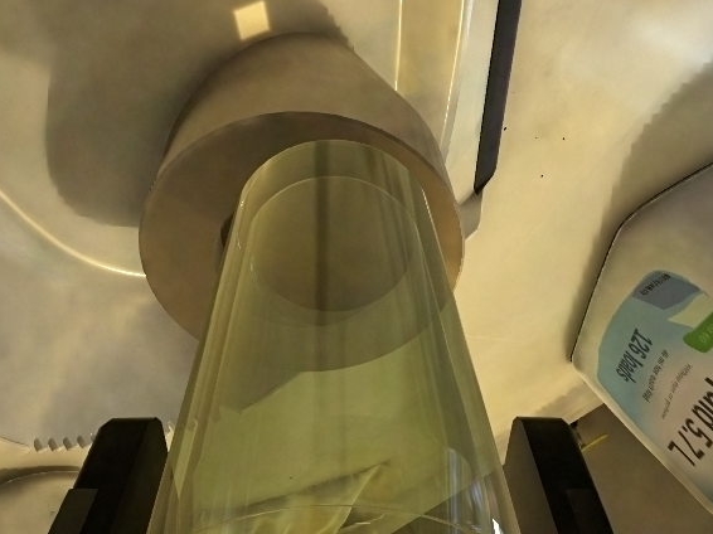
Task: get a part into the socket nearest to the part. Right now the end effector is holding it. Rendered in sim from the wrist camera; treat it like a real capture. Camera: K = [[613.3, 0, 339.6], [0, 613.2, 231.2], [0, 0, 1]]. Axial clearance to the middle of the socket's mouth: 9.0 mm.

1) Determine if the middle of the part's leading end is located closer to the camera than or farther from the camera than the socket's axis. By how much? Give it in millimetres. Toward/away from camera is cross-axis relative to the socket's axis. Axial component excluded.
closer, 18 mm
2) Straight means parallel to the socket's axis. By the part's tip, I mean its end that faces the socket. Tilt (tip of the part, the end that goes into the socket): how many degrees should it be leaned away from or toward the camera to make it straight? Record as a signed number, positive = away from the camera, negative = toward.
-4°
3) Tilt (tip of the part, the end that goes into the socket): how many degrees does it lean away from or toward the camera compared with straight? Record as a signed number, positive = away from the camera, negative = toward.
4°
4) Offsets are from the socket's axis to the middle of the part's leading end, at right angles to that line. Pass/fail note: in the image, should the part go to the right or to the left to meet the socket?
To the left
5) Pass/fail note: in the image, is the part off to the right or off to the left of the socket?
Off to the right
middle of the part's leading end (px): (332, 226)
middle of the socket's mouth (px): (303, 262)
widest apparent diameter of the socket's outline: 178 px
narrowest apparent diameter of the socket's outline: 140 px
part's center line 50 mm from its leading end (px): (333, 387)
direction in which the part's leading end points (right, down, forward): [-0.01, -0.52, 0.85]
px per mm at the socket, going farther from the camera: 3.1
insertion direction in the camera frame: [-0.01, -0.58, 0.82]
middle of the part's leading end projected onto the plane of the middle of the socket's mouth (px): (332, 205)
